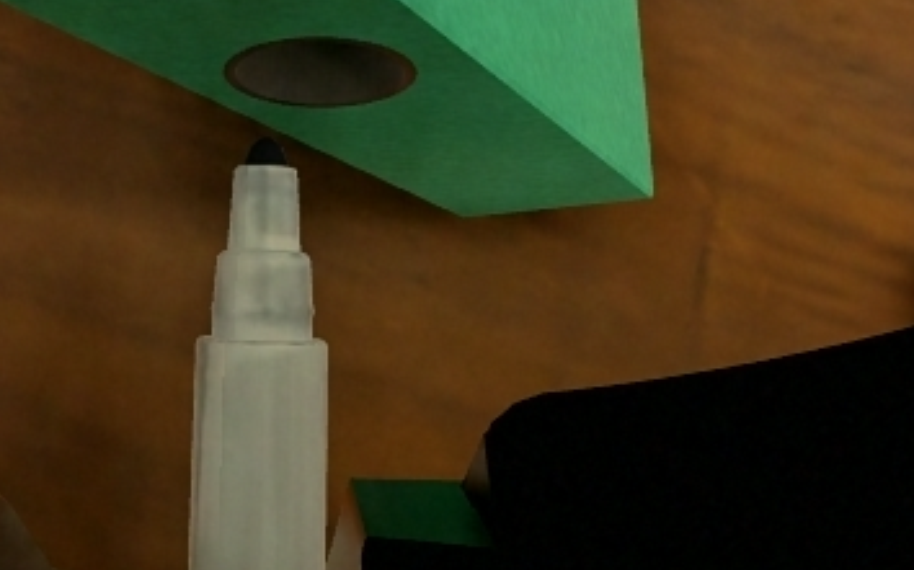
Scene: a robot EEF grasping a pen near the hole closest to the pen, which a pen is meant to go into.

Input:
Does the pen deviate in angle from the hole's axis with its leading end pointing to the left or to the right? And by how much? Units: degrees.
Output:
0°
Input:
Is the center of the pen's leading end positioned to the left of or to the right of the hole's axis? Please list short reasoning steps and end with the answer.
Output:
Leading end at [266, 138], hole at [319, 75]
Gap along the axis ≈ 3.9 mm
Pushed straight in, it lands at [268, 90]
Its miss has a component of 50.4 px to the left
Scale that way ≈ 13.28 px/mm
Offset = 50.4 / 13.28 = 3.8 mm
So: left
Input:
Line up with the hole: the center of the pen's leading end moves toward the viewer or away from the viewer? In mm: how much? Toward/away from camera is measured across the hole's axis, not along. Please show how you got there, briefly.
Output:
Leading end at [266, 138], hole at [319, 75]
Gap along the axis ≈ 3.9 mm
Pushed straight in, it lands at [268, 90]
Its miss has a component of 15.6 px away from the viewer
Scale that way ≈ 4.74 px/mm
Offset = 15.6 / 4.74 = 3.3 mm
So: toward, 3.3 mm
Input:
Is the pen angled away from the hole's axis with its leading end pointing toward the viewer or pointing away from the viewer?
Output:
toward
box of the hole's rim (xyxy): [234, 42, 405, 104]
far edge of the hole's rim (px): [316, 104]
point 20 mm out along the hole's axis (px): [313, 352]
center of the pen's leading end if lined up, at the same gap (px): [318, 125]
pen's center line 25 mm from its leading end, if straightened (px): [253, 486]
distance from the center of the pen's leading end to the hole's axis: 5.0 mm
